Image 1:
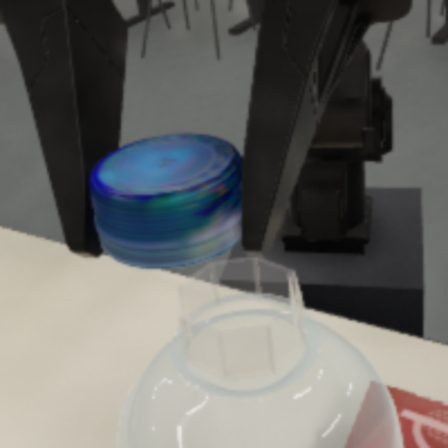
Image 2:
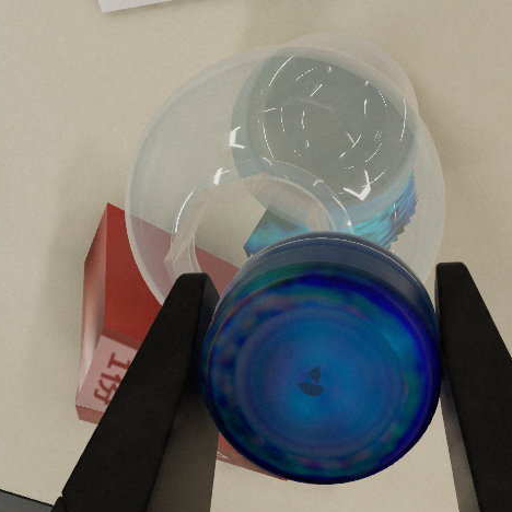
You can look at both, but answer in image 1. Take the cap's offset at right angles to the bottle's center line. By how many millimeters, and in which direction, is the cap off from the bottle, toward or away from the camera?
10 mm away from the camera

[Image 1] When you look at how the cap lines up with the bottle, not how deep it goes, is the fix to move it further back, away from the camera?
No

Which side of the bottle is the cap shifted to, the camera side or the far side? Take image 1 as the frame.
The far side, 10 mm.

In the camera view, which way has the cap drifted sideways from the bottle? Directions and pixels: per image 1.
To the left

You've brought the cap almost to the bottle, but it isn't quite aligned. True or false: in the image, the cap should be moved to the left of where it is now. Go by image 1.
False
